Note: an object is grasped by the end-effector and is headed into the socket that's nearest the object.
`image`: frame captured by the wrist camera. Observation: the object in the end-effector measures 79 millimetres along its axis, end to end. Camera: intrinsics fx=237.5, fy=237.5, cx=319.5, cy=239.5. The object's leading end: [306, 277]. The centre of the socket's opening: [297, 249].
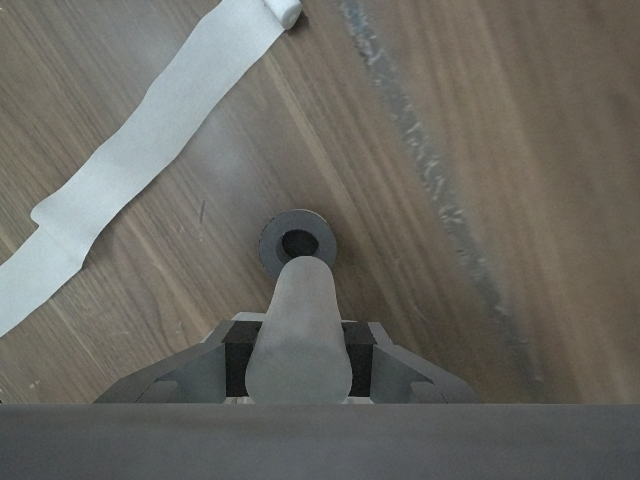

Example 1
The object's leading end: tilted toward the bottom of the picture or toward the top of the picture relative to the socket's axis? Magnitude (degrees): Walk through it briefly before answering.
Leading end at [306, 277]
50 mm back along its center line: [303, 324]
If it were straight, that would be at [301, 315]
The difference has a component of 9.7 px toward the bottom of the picture
At about 2.34 px/mm, that's 9.7 / 2.34 = 4.1 mm
Its rear end leans asin(4.1 / 50) = 5° that way, so its leading end points toward the top of the picture
Answer: 5 deg up
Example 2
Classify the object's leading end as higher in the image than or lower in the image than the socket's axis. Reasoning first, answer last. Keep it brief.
Leading end at [306, 277], socket at [297, 249]
Gap along the axis ≈ 33.7 mm
Pushed straight in, it lands at [308, 264]
Its miss has a component of 14.8 px toward the bottom of the picture
Scale that way ≈ 1.31 px/mm
Offset = 14.8 / 1.31 = 11.3 mm
Answer: Lower
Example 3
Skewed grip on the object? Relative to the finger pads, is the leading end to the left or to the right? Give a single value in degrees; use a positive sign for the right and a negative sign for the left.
0
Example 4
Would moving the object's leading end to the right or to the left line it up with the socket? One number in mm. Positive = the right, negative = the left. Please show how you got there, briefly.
Leading end at [306, 277], socket at [297, 249]
Gap along the axis ≈ 33.7 mm
Pushed straight in, it lands at [308, 264]
Its miss has a component of 10.1 px to the right
Scale that way ≈ 1.34 px/mm
Offset = 10.1 / 1.34 = 7.5 mm
Answer: -7.5
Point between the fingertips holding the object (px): [302, 337]
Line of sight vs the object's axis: 22 deg
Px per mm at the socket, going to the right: 1.4
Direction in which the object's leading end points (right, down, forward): [-0.03, -0.23, 0.97]
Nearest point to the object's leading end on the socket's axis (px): [293, 259]
